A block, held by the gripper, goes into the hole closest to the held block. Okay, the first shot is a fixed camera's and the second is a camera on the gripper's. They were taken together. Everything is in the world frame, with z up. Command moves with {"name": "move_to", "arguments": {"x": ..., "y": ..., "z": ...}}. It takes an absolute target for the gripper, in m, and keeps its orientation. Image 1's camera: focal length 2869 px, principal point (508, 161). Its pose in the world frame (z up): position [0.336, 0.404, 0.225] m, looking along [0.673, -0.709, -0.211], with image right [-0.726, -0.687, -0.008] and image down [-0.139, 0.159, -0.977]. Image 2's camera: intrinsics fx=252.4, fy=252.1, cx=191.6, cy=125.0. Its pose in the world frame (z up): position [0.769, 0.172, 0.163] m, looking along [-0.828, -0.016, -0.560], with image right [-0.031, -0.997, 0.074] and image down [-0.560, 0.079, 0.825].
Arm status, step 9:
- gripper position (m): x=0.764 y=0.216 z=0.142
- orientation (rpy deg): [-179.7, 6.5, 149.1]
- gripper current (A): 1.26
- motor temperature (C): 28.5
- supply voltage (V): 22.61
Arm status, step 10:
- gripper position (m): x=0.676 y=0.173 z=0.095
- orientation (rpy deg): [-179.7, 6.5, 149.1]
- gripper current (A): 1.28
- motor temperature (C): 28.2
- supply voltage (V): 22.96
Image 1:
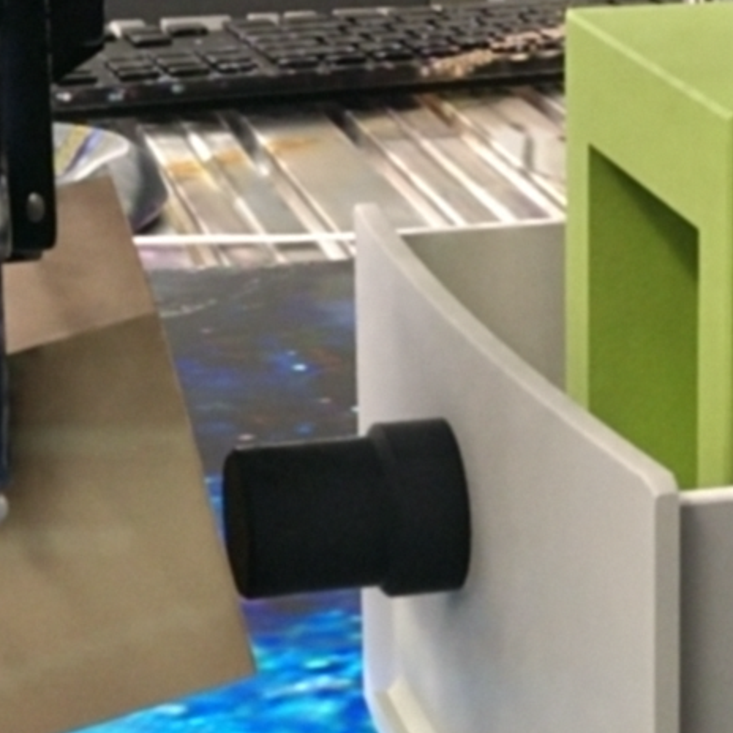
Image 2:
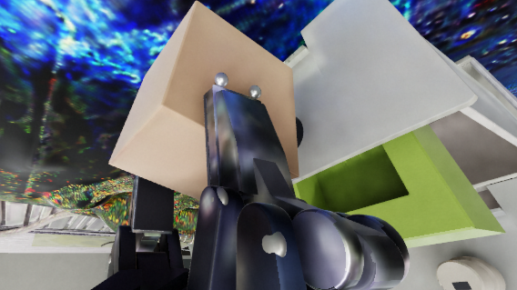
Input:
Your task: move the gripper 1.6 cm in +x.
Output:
{"name": "move_to", "arguments": {"x": 0.692, "y": 0.173, "z": 0.095}}

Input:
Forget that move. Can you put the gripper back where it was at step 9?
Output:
{"name": "move_to", "arguments": {"x": 0.764, "y": 0.216, "z": 0.142}}

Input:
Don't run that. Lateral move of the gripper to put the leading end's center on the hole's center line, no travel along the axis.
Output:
{"name": "move_to", "arguments": {"x": 0.676, "y": 0.173, "z": 0.095}}
